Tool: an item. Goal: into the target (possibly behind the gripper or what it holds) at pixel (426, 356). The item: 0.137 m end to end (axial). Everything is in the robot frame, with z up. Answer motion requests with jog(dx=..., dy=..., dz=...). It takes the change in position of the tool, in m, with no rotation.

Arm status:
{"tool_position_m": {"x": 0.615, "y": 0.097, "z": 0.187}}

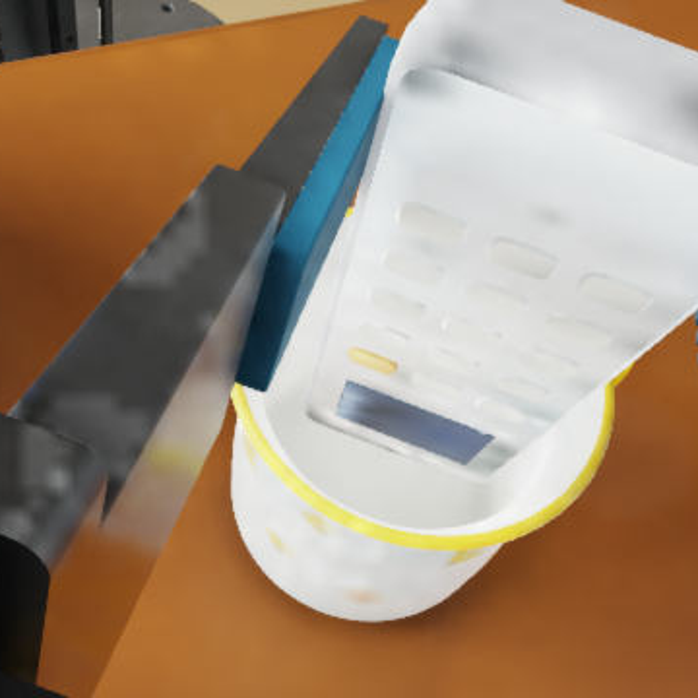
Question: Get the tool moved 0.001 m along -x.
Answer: jog(dx=-0.001, dy=0.000, dz=0.000)
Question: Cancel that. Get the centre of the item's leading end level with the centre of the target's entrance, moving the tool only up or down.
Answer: jog(dx=0.000, dy=0.000, dz=-0.017)
